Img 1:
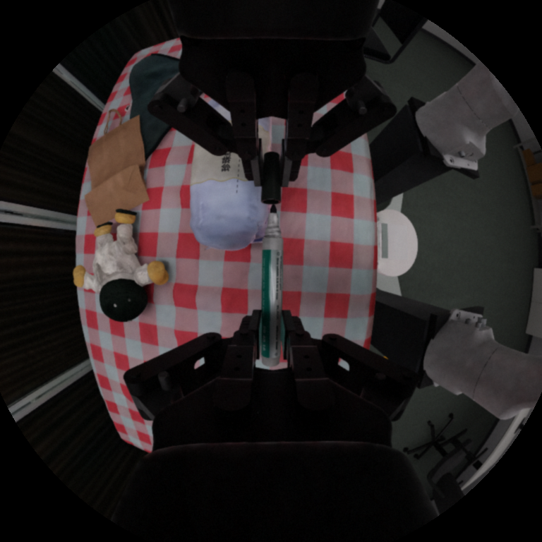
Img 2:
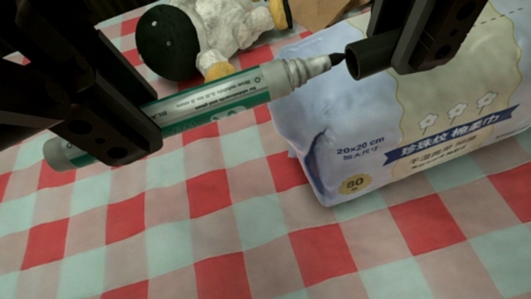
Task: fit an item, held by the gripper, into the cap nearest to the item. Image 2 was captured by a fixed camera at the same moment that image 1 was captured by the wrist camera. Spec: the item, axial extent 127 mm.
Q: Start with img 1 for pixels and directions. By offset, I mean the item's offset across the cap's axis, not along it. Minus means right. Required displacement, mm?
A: 1.9 mm

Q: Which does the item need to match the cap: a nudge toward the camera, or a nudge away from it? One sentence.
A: It needs a nudge away from the camera.

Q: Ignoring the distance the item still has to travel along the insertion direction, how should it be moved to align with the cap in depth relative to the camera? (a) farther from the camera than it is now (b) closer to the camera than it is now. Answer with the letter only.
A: a
